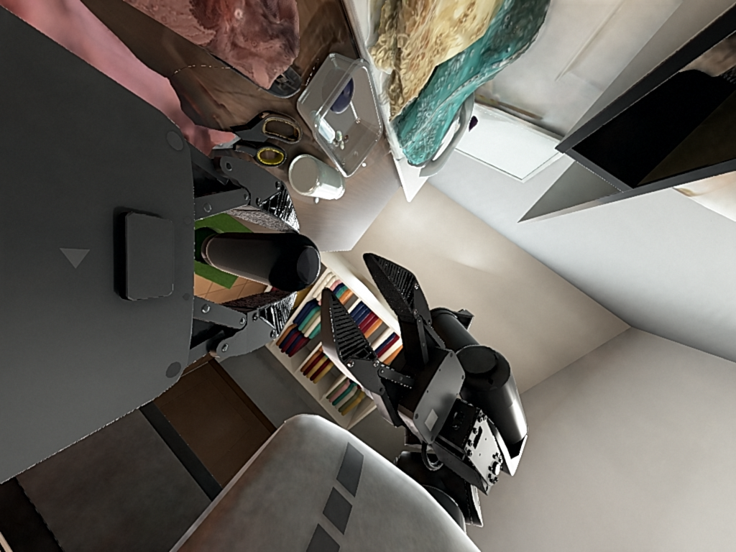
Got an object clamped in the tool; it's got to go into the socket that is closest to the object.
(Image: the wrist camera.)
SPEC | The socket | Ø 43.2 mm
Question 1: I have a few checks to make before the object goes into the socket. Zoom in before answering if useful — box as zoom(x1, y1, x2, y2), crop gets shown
zoom(150, 180, 330, 360)
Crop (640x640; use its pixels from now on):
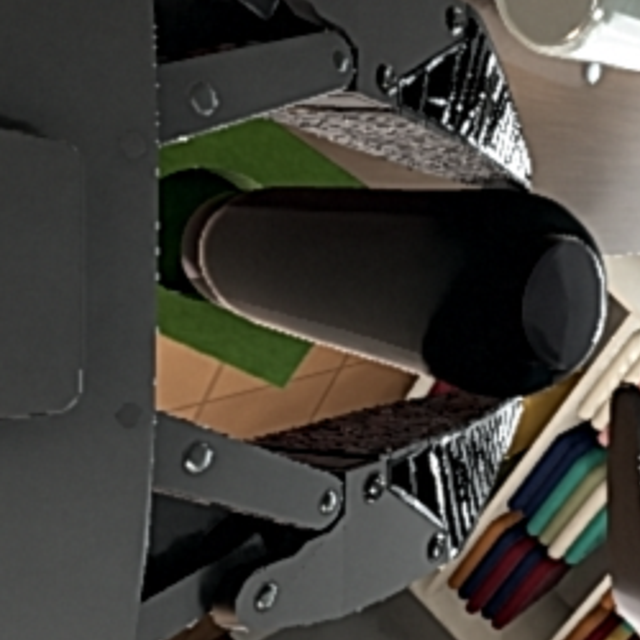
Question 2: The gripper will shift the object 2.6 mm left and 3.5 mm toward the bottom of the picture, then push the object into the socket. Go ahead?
Not yet. That move goes the wrong way. Swing the object's tail end 11° left and 2° toward the top of the picture, pivoting on its leading end. Move the object 2.6 mm left and 3.5 mm toward the top of the picture. Then push it straight in.
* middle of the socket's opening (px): (215, 235)
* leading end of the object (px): (249, 251)
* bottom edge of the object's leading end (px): (257, 310)
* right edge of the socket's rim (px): (291, 231)
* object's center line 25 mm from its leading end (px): (296, 258)
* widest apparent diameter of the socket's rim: 163 px
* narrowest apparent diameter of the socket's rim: 134 px
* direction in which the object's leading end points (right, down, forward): [-0.87, -0.15, 0.48]
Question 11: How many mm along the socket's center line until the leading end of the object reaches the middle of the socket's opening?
Hard to tell from nearly end-on: roughly 17 to 49 mm. A look from the side would help.
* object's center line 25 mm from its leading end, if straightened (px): (277, 257)
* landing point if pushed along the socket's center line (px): (227, 246)
